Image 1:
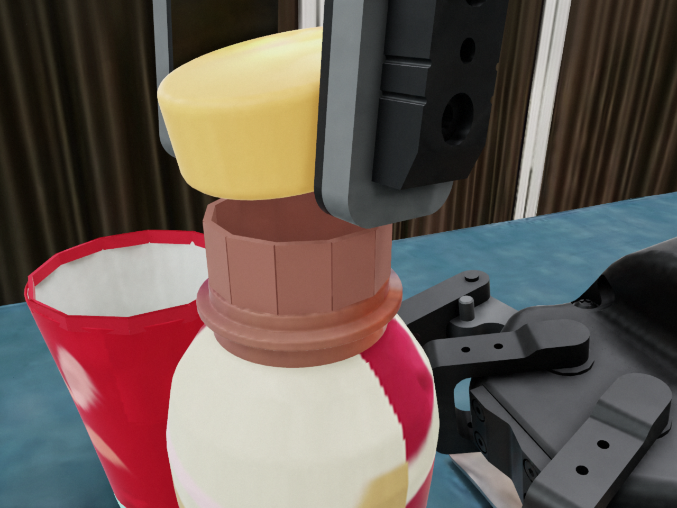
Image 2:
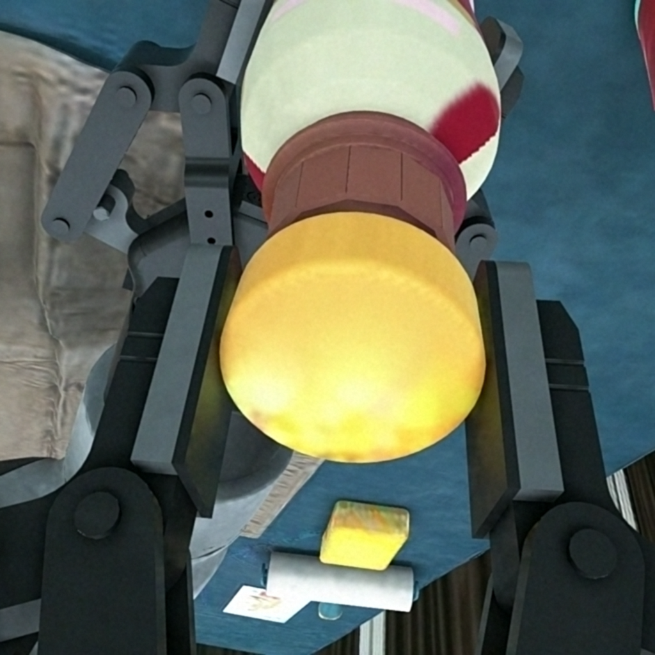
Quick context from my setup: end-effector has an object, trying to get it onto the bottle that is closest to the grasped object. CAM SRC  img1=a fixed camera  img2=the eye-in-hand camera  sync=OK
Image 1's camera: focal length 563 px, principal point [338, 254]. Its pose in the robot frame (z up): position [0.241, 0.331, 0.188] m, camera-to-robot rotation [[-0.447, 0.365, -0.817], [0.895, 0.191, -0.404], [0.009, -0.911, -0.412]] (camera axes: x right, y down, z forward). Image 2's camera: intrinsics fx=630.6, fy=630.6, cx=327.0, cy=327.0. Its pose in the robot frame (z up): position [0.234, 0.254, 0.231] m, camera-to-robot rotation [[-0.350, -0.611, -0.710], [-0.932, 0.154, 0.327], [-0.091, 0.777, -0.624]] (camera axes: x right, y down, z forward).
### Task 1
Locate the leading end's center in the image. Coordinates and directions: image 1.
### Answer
[294, 153]
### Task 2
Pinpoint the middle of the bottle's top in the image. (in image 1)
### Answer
[298, 207]
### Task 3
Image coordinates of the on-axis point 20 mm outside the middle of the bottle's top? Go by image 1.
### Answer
[296, 91]
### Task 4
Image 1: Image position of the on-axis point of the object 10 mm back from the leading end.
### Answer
[281, 96]
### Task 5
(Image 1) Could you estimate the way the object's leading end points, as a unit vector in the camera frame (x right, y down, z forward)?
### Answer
[0.16, 0.83, 0.53]
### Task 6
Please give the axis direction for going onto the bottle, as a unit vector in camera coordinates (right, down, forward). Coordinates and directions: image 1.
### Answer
[-0.01, 0.91, 0.41]
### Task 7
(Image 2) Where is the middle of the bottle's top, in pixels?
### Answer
[357, 269]
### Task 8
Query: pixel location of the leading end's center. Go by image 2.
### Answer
[357, 310]
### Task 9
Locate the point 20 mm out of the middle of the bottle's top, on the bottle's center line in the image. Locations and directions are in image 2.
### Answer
[350, 362]
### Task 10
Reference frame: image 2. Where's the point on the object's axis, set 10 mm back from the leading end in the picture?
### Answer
[354, 350]
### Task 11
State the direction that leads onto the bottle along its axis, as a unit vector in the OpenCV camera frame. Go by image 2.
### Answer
[0.09, -0.78, 0.62]
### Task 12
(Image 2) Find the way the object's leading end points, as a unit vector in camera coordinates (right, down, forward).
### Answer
[0.08, -0.62, 0.78]
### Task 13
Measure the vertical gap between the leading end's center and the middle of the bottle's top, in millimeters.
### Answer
9.7
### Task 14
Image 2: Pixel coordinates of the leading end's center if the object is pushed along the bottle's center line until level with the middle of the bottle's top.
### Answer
[360, 268]
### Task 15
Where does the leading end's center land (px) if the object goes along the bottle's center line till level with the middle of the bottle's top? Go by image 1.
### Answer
[295, 207]
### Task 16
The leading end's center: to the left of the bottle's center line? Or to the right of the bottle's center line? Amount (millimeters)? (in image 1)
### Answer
0.6 mm left
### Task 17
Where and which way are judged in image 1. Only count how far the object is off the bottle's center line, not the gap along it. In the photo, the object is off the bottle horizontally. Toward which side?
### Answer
The left side
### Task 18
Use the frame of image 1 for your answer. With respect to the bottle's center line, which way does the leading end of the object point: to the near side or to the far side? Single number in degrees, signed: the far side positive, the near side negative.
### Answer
7
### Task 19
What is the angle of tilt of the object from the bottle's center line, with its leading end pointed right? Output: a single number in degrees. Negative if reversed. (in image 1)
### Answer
10
